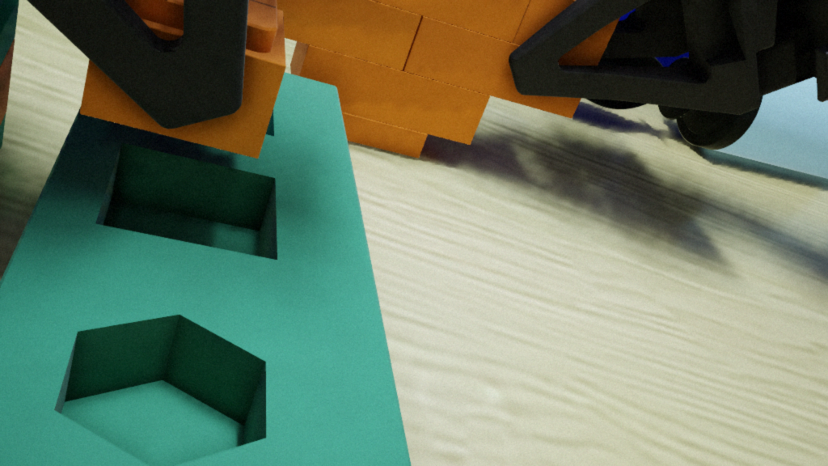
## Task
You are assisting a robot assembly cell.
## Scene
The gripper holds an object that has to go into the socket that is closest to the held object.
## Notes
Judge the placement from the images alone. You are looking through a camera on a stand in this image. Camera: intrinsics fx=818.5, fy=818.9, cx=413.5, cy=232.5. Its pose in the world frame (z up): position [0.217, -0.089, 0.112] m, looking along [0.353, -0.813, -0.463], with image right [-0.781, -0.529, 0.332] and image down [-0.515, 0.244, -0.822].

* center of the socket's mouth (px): (195, 198)
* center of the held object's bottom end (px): (179, 102)
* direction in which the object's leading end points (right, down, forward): [-0.35, 0.81, 0.46]
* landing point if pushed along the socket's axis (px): (164, 170)
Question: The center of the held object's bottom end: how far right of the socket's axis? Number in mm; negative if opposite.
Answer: -7.2
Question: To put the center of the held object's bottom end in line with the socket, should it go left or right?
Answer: right
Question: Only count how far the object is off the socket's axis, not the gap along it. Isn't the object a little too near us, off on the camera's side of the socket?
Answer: No
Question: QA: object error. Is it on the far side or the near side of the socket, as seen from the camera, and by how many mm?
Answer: Far side, 8.3 mm
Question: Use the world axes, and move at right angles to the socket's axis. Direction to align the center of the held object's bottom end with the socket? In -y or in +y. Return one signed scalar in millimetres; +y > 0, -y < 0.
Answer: 1.4
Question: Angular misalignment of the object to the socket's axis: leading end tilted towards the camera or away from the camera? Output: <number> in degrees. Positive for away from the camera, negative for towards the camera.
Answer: 0
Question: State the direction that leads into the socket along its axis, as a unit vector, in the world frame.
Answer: [0.00, 0.00, -1.00]
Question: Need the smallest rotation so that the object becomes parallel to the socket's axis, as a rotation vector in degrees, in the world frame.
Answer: [0, 1, 0]
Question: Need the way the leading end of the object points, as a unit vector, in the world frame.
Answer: [0.02, 0.01, -1.00]
